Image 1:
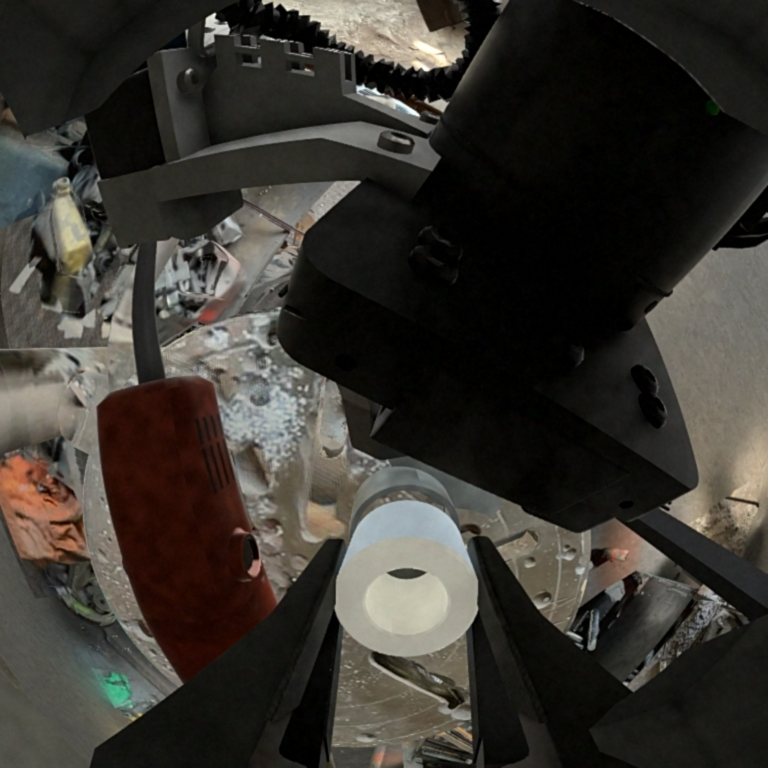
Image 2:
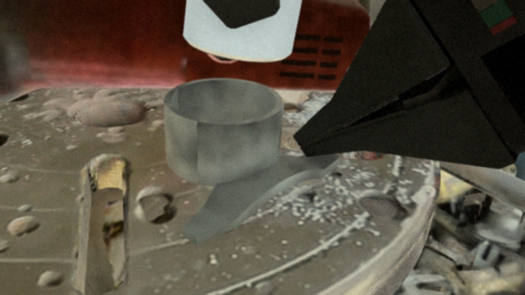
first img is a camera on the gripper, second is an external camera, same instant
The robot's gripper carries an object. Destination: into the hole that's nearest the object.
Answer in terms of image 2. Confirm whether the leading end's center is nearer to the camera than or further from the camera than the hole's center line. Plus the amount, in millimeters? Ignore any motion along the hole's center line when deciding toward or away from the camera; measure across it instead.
0.4 mm further

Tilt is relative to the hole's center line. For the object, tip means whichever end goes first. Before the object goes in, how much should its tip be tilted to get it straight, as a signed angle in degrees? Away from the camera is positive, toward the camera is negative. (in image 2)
+3°

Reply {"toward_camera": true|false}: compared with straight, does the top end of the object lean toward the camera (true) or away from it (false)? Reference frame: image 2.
{"toward_camera": false}

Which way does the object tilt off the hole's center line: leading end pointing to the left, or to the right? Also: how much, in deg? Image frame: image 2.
7° left

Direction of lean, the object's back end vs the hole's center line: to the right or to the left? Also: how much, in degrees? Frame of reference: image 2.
7° right
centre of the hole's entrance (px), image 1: (405, 535)
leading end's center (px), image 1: (406, 551)
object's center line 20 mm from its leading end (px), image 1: (406, 581)
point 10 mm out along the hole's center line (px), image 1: (407, 549)
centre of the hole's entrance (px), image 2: (224, 98)
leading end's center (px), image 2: (237, 47)
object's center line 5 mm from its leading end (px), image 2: (239, 31)
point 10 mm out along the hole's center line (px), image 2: (224, 70)
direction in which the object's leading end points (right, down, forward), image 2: [-0.17, 0.90, 0.41]
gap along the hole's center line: 17.8 mm
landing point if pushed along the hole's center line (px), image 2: (235, 98)
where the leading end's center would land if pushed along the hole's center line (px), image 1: (402, 526)

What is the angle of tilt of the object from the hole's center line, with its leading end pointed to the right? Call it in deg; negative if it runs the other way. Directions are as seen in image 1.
3

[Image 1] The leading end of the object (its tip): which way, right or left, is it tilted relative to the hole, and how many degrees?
Right, 3°

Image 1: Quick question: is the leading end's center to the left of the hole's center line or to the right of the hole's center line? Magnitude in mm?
0.4 mm left
